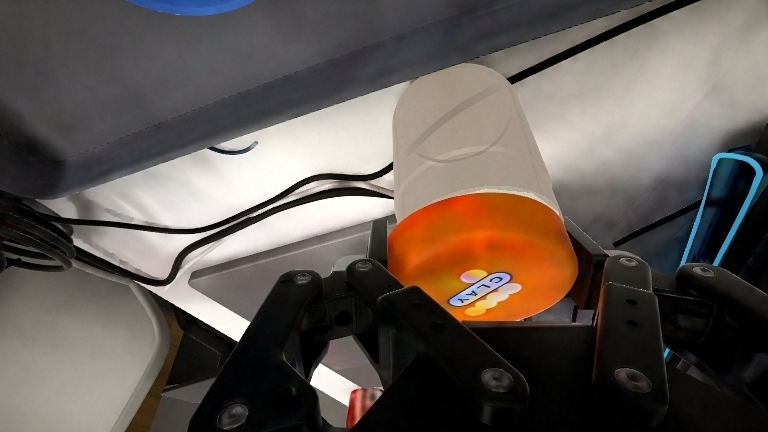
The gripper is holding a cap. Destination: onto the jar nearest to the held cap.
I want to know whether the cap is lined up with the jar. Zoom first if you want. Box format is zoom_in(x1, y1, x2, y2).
zoom_in(300, 70, 630, 400)
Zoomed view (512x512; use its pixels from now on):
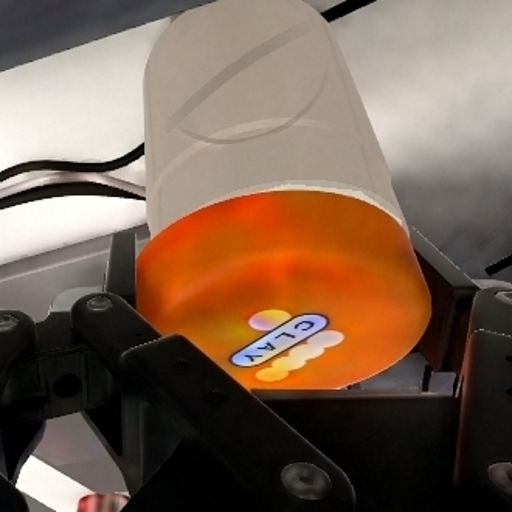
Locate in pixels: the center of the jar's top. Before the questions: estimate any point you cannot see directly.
[277, 268]
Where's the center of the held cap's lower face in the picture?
[266, 280]
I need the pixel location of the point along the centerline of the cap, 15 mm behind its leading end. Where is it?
[275, 331]
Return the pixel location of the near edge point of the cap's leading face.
[248, 192]
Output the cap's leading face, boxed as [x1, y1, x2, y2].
[129, 188, 410, 344]
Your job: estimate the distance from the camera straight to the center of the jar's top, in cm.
16.1 cm
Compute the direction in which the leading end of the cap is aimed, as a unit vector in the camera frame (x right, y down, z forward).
[-0.01, -0.78, 0.63]
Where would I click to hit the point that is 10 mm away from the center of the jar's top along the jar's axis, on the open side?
[283, 300]
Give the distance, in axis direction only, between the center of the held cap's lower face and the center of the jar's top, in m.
0.0032 m
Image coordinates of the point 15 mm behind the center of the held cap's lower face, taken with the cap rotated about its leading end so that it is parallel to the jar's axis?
[275, 330]
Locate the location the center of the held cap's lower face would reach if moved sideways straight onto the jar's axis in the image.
[279, 278]
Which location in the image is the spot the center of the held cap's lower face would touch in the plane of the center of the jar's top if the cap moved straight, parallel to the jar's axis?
[264, 270]
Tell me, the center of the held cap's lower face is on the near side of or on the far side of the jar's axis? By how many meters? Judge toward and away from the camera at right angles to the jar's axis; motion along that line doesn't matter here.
far side, 0.0002 m
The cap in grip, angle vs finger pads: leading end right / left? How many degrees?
left, 0.5°
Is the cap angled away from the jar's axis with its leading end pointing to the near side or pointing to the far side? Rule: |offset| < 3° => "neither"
neither
